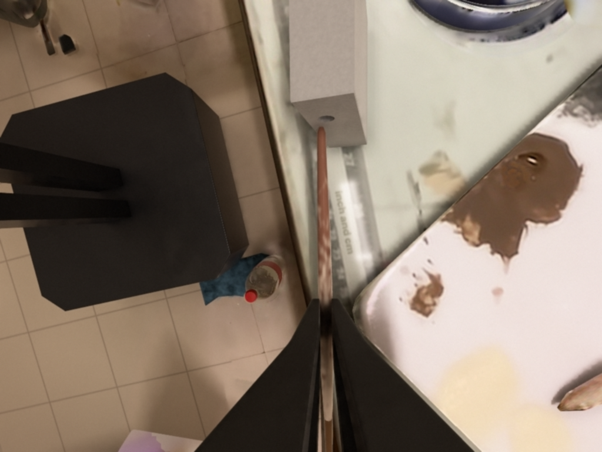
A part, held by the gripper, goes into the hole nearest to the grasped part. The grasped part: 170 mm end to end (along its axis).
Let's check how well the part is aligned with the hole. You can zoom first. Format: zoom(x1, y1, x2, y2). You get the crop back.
zoom(270, 90, 380, 200)
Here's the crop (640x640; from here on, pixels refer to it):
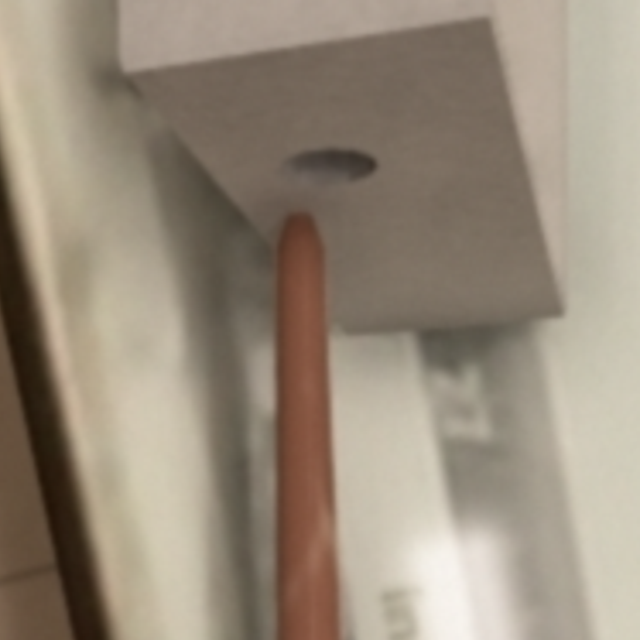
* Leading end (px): (299, 215)
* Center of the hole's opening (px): (327, 168)
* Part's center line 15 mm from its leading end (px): (304, 457)
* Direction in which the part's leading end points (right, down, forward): [-0.04, -0.98, -0.19]
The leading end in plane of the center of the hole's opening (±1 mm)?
Yes
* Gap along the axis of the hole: 0 mm
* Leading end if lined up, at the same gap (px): (327, 171)
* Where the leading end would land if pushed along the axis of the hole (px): (299, 212)
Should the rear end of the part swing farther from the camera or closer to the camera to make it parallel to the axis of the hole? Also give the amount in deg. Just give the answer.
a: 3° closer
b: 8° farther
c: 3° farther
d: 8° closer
d
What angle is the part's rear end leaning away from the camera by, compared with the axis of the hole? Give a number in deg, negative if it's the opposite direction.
8
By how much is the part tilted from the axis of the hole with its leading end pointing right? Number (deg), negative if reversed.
-1
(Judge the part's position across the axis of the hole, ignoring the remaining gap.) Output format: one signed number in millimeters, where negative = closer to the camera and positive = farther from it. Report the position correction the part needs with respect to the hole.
-7
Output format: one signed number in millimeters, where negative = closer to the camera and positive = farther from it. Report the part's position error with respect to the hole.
7
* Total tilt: 8°
